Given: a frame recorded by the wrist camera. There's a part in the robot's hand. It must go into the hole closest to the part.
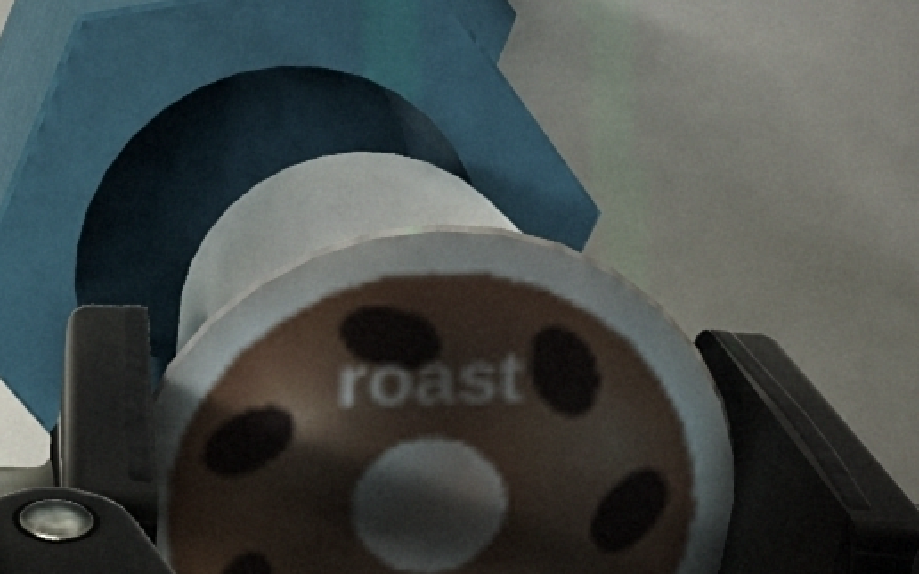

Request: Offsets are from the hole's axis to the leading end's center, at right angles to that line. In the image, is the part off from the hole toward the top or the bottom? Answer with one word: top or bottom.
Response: bottom
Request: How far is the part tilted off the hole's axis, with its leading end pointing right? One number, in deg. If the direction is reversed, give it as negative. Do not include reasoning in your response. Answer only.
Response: 7
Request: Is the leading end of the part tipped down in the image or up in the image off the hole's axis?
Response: Up
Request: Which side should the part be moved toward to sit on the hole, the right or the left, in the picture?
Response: left
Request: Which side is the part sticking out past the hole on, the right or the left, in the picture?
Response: right
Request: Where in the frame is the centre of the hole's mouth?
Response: [281, 269]
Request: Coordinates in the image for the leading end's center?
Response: [352, 313]
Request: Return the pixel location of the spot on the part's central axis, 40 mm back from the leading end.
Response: [419, 492]
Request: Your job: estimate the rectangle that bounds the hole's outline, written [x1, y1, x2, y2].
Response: [74, 65, 483, 460]
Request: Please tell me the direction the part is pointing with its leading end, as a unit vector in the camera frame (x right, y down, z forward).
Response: [0.02, -0.34, 0.94]
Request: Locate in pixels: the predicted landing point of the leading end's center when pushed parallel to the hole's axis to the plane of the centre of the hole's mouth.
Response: [343, 301]
